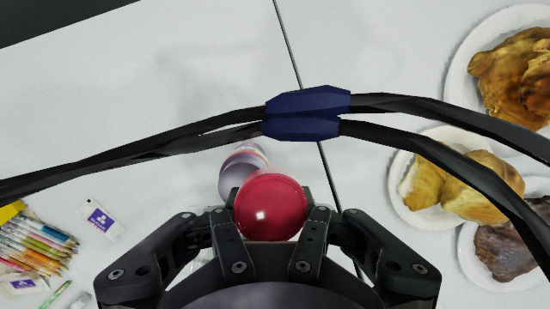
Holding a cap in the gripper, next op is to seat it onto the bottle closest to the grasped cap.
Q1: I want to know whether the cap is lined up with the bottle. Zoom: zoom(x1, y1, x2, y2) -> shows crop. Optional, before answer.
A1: zoom(170, 70, 340, 240)
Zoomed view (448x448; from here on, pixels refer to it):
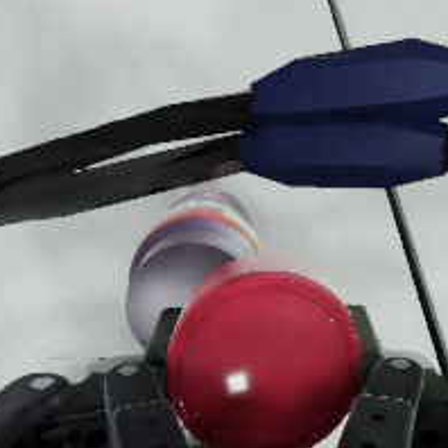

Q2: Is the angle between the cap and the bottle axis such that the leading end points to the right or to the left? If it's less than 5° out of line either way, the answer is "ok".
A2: ok

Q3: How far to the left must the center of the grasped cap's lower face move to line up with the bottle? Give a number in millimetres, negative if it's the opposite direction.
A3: 22.5

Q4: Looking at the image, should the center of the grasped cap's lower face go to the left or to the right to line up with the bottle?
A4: left

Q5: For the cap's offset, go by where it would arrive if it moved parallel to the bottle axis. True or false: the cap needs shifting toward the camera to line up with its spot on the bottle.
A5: True

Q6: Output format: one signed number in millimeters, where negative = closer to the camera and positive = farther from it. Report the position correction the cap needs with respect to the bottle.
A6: -3.6

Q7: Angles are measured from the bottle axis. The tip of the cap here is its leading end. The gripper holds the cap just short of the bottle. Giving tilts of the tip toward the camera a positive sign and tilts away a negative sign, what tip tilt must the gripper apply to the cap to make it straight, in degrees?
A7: +4°

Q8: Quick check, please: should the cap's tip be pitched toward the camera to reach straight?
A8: Yes
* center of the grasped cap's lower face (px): [263, 338]
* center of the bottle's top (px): [191, 306]
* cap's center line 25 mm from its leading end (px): [264, 369]
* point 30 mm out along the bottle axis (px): [183, 344]
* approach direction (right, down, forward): [-0.06, -0.20, 0.98]
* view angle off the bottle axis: 20°
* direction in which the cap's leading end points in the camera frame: [-0.03, -0.13, 0.99]
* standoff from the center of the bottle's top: 14.2 mm
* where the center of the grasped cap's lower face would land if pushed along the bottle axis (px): [261, 320]
